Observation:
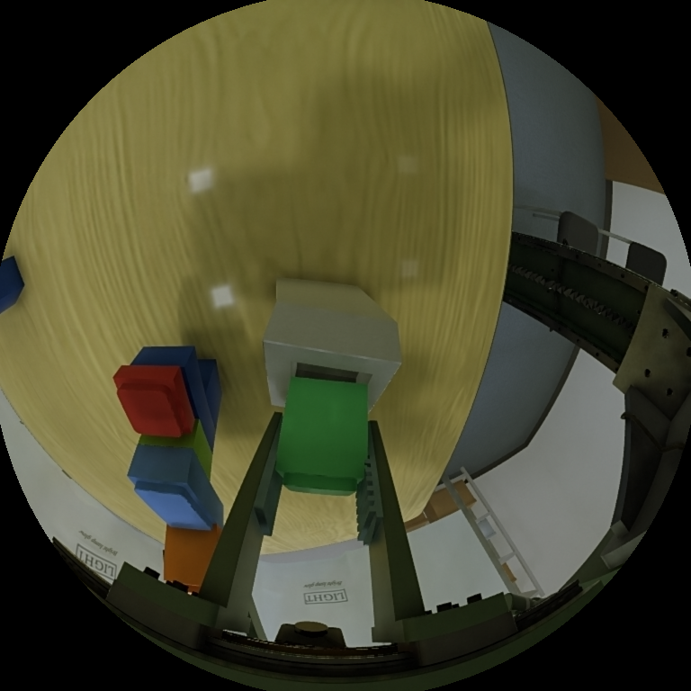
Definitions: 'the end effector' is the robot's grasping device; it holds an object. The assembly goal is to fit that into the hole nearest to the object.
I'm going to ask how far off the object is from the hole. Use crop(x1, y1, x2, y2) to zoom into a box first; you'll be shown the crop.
crop(200, 300, 440, 540)
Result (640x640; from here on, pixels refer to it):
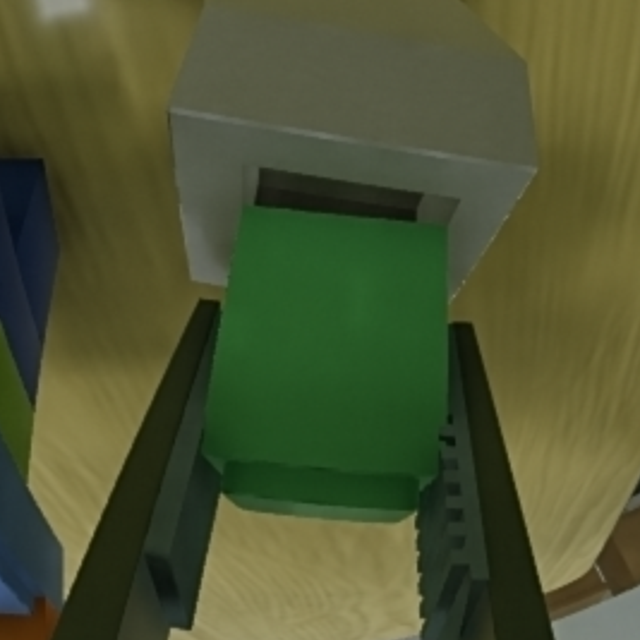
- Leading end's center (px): (340, 261)
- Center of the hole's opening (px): (338, 236)
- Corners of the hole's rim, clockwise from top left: (241, 163), (461, 198), (413, 289), (241, 263)
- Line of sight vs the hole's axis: 60°
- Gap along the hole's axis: 3 mm
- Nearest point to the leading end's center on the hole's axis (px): (336, 252)

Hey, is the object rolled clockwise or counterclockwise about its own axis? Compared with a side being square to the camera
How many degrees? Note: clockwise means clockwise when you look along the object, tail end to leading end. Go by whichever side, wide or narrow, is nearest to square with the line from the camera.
0°

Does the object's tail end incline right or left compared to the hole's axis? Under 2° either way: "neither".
neither

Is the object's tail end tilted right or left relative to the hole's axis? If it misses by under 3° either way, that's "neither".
neither

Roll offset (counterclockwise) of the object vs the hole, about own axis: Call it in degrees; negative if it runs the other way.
5

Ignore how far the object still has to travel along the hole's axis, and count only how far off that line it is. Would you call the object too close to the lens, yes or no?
No
